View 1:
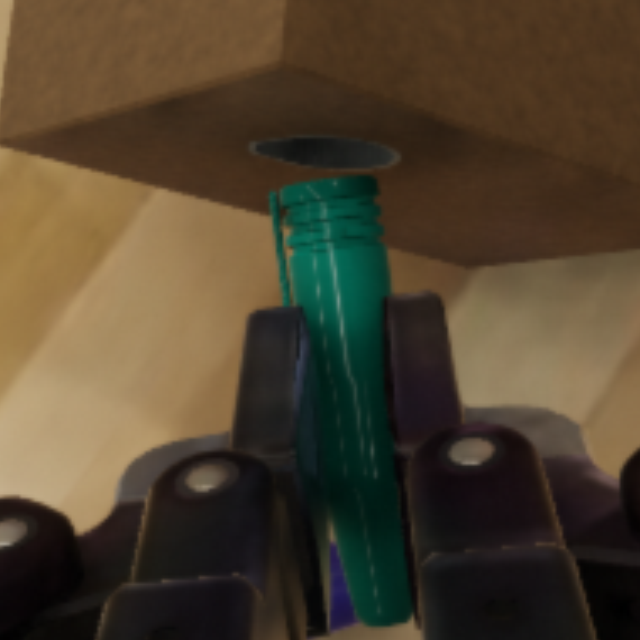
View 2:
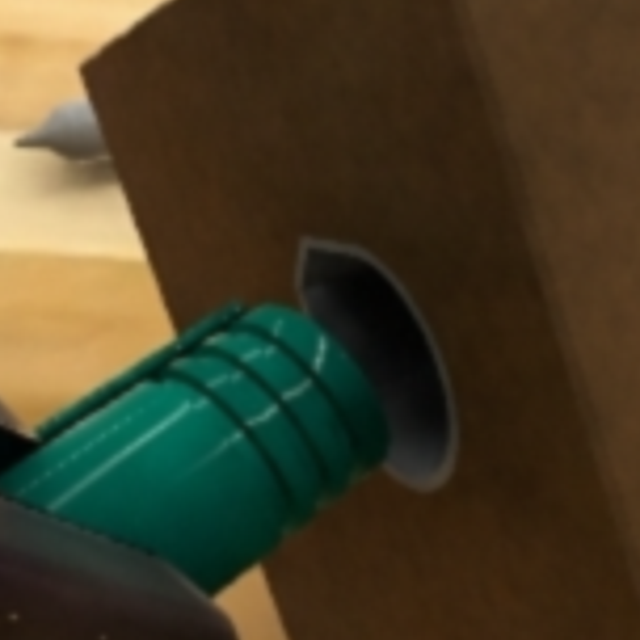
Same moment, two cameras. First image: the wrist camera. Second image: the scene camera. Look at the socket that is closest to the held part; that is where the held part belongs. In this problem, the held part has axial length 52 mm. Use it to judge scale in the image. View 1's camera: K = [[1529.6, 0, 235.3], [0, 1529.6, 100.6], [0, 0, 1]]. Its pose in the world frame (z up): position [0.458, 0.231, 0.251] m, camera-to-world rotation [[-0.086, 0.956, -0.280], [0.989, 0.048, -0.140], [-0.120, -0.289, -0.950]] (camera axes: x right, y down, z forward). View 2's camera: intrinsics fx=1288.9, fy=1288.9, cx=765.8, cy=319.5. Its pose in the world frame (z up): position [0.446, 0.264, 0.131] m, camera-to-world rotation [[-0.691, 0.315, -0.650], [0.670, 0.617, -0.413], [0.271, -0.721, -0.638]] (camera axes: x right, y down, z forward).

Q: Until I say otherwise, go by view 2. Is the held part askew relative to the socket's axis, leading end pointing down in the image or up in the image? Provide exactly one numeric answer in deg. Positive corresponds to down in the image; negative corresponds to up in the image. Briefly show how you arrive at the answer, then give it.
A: Leading end at [317, 375]
10 mm back along its center line: [178, 477]
If it were straight, that would be at [154, 436]
The difference has a component of 46.4 px down in the image
At about 17.76 px/mm, that's 46.4 / 17.76 = 2.6 mm
Its tail end leans asin(2.6 / 10) = 15° that way, so its leading end points up in the image
=> -15
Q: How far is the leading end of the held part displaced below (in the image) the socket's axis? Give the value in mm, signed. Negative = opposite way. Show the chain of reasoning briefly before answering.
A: Leading end at [317, 375], socket at [371, 357]
Gap along the axis ≈ 3.8 mm
Pushed straight in, it lands at [372, 355]
Its miss has a component of 2.1 px up in the image
Scale that way ≈ 15.85 px/mm
Offset = 2.1 / 15.85 = 0.1 mm
=> -0.1
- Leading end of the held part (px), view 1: [321, 182]
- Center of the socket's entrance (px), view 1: [323, 153]
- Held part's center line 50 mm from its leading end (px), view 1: [383, 606]
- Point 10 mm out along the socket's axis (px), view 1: [317, 233]
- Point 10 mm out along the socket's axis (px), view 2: [219, 414]
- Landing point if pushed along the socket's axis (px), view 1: [323, 152]
